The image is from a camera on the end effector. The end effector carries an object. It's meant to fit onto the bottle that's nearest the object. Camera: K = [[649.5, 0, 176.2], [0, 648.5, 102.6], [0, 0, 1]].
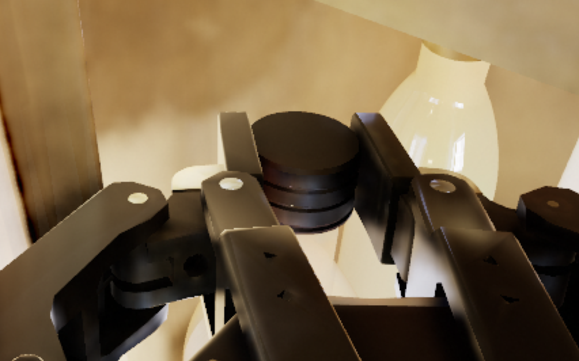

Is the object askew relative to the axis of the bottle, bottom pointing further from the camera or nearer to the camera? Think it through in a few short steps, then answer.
Bottom at (296, 198)
10 mm back along its center line: (299, 167)
If it were straight, that would be at (299, 170)
The difference has a component of 3.6 px further from the camera
At about 2.6 px/mm, that's 3.6 / 2.6 = 1.4 mm
Its tail end leans asin(1.4 / 10) = 8° that way, so its bottom points nearer to the camera
=> nearer

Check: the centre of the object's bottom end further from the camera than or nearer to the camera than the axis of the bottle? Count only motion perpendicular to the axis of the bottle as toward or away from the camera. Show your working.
Bottom at (296, 198), bottle at (293, 223)
Gap along the axis ≈ 15.1 mm
Pushed straight on, it lands at (292, 236)
Its miss has a component of 13.3 px nearer to the camera
Scale that way ≈ 2.63 px/mm
Offset = 13.3 / 2.63 = 5.1 mm
=> nearer

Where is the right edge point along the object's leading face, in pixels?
(354, 206)

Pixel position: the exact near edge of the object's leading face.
(292, 234)

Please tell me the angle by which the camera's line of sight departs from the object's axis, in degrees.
54 degrees
